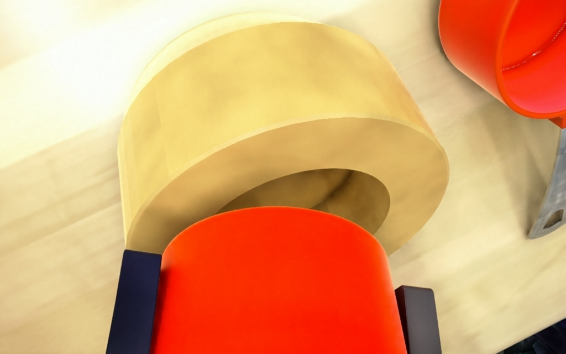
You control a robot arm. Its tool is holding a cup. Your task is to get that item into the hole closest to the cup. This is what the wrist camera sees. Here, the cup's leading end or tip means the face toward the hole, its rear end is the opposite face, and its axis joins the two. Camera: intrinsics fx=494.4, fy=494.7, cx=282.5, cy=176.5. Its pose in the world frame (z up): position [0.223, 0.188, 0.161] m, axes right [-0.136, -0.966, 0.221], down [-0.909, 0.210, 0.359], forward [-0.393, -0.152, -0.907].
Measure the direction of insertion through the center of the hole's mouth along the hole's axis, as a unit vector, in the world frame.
[0.51, 0.00, -0.86]

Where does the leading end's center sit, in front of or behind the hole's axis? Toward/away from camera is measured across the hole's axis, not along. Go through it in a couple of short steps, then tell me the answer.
Leading end at (274, 262), hole at (296, 232)
Gap along the axis ≈ 12.6 mm
Pushed straight in, it lands at (261, 218)
Its miss has a component of 24.3 px toward the viewer
Scale that way ≈ 2.0 px/mm
Offset = 24.3 / 2.0 = 12.2 mm
Final answer: In front

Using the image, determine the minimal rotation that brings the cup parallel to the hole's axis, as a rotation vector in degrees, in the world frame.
[12, -1, 7]

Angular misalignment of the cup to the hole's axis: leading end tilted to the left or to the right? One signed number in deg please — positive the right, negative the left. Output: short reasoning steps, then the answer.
Leading end at (274, 262)
20 mm back along its center line: (274, 349)
If it were straight, that would be at (298, 347)
The difference has a component of 23.8 px to the left
At about 4.87 px/mm, that's 23.8 / 4.87 = 4.9 mm
Its rear end leans asin(4.9 / 20) = 14° that way, so its leading end points to the right
Final answer: 14
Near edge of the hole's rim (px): (281, 176)
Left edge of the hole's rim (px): (200, 262)
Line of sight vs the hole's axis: 61°
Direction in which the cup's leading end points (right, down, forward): [-0.01, -0.79, 0.62]
